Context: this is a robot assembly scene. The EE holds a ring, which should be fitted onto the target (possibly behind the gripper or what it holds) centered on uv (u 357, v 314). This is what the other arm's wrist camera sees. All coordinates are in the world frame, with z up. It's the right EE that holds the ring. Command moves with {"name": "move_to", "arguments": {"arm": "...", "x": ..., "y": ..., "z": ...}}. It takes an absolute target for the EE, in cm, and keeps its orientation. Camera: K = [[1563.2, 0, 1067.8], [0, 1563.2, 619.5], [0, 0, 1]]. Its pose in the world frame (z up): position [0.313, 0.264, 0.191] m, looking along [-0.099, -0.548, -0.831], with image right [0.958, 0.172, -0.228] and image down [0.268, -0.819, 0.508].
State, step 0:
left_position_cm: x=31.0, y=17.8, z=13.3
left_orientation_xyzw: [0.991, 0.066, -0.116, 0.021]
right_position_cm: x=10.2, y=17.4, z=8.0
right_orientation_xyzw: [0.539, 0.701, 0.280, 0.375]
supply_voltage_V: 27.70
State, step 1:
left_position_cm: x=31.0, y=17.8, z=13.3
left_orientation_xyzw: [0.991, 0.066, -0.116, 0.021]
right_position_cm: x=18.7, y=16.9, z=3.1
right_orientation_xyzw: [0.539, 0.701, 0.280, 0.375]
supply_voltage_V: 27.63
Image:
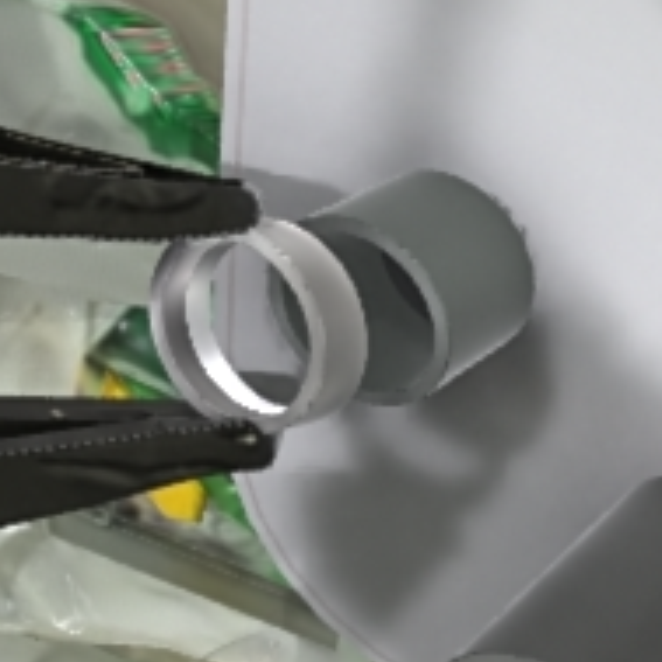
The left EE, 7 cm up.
{"name": "move_to", "arguments": {"arm": "left", "x": 31.0, "y": 17.8, "z": 20.3}}
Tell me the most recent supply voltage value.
27.63 V
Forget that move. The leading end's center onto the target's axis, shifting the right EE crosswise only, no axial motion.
{"name": "move_to", "arguments": {"arm": "right", "x": 19.4, "y": 17.0, "z": 3.1}}
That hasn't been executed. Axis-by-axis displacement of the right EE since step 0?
x=8.5, y=-0.5, z=-4.9
